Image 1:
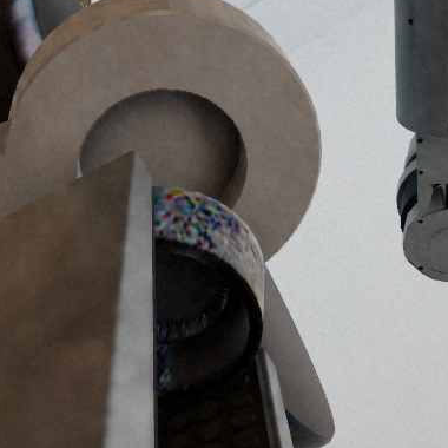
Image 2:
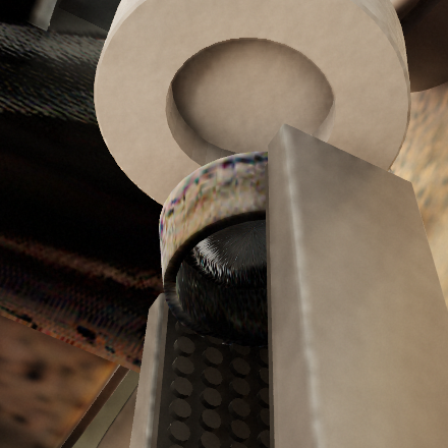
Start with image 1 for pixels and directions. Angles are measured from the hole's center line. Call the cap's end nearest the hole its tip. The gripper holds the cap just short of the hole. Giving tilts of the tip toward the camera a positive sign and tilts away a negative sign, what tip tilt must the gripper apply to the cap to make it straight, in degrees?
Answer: -5°
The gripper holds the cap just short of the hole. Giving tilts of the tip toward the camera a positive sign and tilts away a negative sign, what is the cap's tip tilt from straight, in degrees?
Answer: +5°
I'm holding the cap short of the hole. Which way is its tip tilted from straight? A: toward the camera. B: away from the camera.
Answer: A
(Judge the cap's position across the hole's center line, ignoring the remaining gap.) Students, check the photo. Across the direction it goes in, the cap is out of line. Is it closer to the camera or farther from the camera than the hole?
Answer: Farther
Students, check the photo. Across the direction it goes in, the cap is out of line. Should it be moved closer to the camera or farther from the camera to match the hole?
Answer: Closer
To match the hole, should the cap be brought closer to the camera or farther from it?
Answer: Closer
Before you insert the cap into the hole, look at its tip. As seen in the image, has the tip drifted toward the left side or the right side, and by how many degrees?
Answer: The right side, 11 degrees
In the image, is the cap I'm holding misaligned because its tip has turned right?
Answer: Yes
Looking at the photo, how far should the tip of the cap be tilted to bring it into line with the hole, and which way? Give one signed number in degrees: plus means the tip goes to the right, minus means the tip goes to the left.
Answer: -11°
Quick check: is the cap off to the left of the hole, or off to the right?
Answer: It's off to the left.
